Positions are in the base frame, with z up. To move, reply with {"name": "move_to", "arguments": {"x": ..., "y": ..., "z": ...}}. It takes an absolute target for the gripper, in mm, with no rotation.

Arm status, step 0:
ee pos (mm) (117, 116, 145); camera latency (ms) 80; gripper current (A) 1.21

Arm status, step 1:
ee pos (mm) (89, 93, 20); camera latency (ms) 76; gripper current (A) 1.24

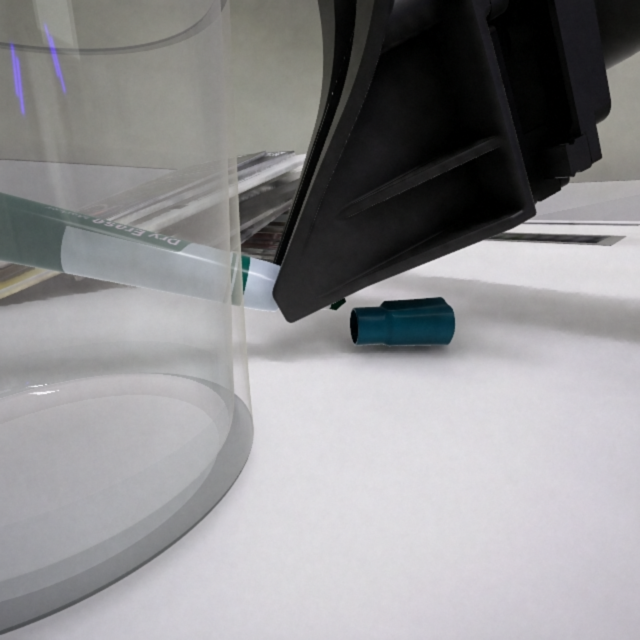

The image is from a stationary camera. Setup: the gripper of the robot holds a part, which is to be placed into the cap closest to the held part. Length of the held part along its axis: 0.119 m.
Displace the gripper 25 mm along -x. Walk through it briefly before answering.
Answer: Now at (89, 93, 20)
Move by (-25, 0, 0)
x: 89 - 25 = 64
y: 93 + 0 = 93
z: 20 + 0 = 20
=> {"name": "move_to", "arguments": {"x": 64, "y": 93, "z": 20}}
